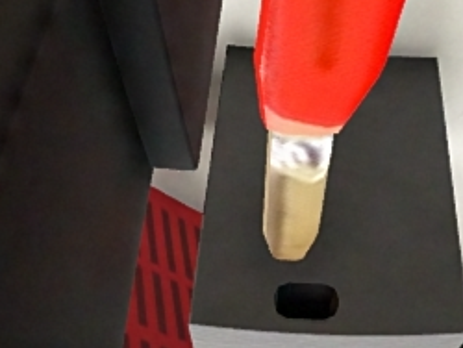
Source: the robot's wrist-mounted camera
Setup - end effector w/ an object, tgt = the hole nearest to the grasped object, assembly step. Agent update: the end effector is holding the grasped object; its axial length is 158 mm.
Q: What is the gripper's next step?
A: Swing the object's rear end 4° towards the camera, pivoting on its leading end. Shift the object 4.6 mm right and 3.6 mm towards the camera. Then push it straight in.
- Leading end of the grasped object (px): [288, 251]
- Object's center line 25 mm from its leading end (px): [293, 180]
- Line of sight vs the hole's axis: 20°
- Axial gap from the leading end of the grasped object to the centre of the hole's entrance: 16.8 mm
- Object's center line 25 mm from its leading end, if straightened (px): [295, 191]
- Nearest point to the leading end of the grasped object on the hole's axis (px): [312, 272]
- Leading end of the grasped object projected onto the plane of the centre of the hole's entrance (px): [284, 281]
